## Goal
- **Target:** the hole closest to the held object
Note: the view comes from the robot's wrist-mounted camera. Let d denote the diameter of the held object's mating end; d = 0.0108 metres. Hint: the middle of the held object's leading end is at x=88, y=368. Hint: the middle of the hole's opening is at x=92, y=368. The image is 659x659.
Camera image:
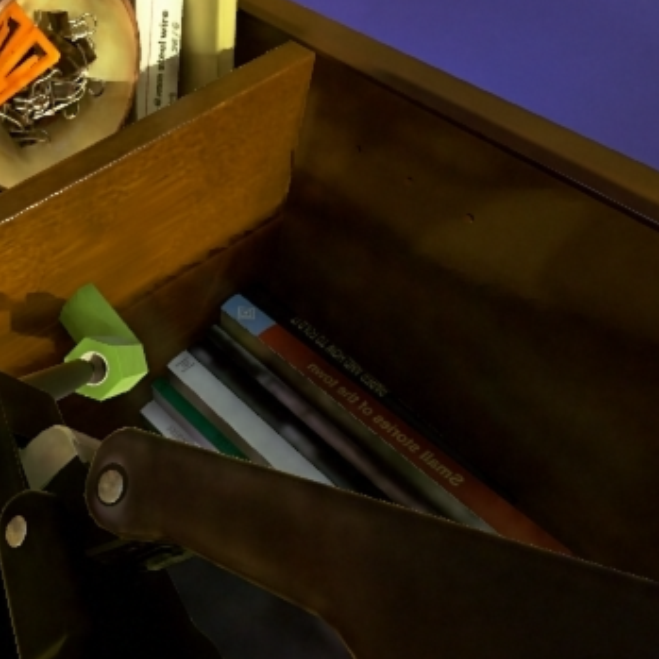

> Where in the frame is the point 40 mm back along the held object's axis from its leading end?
x=48, y=385
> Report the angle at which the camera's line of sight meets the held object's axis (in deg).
20°
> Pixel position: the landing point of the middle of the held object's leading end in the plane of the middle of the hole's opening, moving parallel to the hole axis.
x=95, y=367
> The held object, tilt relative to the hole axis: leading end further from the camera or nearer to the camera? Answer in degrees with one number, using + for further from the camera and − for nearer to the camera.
+3
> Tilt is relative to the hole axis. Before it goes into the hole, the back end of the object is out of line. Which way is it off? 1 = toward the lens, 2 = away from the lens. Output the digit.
1
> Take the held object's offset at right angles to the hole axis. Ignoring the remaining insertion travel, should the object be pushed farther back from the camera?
Yes.
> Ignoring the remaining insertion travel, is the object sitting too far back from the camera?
No.
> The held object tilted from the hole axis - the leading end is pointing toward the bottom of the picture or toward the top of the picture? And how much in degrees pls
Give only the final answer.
Up, 5°
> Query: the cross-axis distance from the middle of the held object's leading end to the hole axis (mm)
1.7 mm
